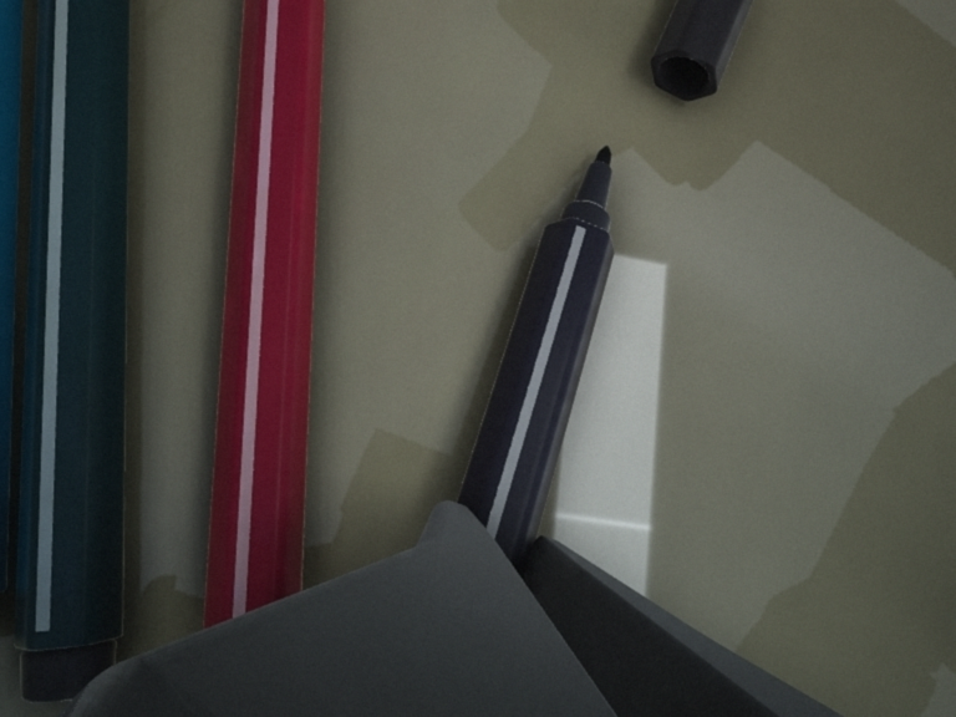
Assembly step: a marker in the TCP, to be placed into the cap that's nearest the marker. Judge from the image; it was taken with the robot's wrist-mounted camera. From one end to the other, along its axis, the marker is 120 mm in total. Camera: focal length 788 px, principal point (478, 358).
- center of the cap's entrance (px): (683, 76)
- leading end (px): (607, 146)
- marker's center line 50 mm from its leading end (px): (519, 442)
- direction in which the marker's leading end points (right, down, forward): [0.29, -0.88, 0.38]
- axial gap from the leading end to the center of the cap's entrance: 15.5 mm
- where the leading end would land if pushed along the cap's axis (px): (641, 69)
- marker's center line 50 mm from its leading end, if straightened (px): (478, 435)
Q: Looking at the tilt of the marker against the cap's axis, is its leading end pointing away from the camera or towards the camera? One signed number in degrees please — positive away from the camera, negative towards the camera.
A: 5
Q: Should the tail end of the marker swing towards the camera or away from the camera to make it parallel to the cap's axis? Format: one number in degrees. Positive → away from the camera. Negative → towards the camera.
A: 5
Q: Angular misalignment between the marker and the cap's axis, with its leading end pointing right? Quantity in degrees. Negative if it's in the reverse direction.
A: -6
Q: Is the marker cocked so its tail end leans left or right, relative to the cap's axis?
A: right
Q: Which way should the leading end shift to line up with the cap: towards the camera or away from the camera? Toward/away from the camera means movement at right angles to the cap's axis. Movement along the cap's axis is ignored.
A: towards
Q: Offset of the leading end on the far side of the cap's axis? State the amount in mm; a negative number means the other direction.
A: 2.0
